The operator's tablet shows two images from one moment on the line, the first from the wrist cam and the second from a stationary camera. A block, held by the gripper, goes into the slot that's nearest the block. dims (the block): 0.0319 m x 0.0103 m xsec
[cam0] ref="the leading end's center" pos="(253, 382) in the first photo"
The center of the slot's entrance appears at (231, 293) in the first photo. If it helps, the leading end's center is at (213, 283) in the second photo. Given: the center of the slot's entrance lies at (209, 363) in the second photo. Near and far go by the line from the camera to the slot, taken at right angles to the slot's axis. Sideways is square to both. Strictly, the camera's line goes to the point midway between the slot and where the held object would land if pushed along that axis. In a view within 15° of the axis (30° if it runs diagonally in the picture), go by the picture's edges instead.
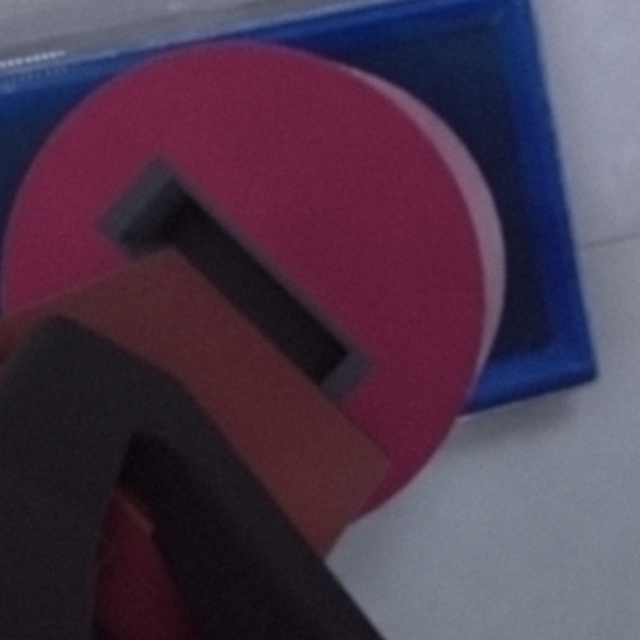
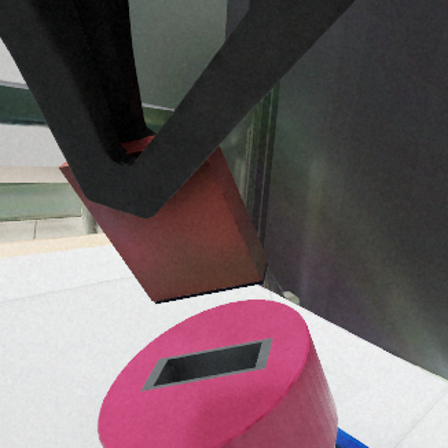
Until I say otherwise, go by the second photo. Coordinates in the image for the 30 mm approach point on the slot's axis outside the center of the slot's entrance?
(168, 289)
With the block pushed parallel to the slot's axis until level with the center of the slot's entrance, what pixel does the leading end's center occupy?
(246, 351)
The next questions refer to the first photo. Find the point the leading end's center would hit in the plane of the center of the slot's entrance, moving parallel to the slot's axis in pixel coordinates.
(308, 343)
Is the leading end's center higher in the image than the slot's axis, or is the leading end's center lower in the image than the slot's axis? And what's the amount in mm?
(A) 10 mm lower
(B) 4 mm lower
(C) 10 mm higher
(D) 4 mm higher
A
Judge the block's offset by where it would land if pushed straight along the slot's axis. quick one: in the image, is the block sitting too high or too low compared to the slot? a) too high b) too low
b
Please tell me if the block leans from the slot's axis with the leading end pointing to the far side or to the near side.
Near side
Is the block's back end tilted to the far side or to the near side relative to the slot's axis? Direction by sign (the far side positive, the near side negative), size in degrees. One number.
5
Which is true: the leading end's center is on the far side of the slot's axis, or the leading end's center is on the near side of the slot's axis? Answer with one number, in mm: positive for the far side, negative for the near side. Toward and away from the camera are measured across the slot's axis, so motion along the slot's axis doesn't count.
-6
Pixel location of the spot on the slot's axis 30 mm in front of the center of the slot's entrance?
(156, 324)
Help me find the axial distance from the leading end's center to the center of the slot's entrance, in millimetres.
28 mm
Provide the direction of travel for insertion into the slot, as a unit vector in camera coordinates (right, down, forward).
[0.22, 0.04, 0.98]
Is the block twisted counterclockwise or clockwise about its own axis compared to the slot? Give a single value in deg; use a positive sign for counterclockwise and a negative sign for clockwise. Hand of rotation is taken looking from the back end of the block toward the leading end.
0
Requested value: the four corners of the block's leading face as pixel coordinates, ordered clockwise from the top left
(177, 245), (395, 456), (332, 523), (120, 312)
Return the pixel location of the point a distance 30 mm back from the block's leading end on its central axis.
(142, 473)
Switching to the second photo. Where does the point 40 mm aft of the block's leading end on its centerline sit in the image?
(143, 156)
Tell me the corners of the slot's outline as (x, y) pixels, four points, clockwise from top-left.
(167, 359), (262, 341), (255, 367), (153, 386)
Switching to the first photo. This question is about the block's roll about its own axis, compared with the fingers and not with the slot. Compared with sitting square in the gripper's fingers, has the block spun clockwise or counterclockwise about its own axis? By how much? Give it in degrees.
Counterclockwise, 1 degree
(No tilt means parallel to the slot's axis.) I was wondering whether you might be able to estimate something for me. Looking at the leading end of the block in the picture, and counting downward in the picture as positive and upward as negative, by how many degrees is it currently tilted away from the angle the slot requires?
-2°
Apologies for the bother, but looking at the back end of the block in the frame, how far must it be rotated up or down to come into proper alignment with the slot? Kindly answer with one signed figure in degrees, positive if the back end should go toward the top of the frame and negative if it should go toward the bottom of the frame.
+2°
